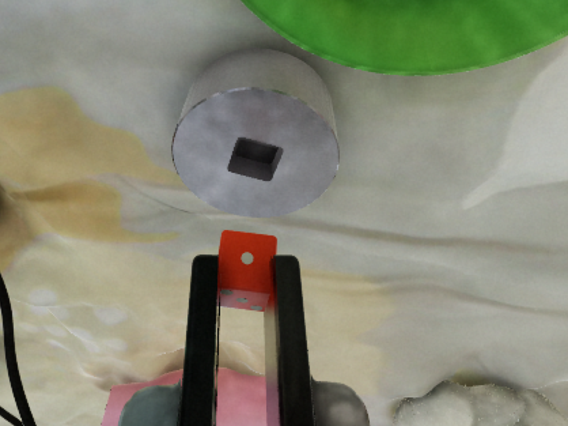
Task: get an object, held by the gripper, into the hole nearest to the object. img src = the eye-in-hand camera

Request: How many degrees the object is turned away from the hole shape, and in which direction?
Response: 10.3° counterclockwise

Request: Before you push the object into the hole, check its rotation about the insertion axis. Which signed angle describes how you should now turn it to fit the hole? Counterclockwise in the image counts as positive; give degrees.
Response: -10.3°

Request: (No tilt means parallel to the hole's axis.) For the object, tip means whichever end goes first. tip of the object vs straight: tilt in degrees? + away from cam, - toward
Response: -12.7°

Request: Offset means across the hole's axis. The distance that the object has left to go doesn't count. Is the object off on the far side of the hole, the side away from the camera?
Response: Yes

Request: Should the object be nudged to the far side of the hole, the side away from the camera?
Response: No

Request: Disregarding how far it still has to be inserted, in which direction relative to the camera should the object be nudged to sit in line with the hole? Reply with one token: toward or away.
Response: toward
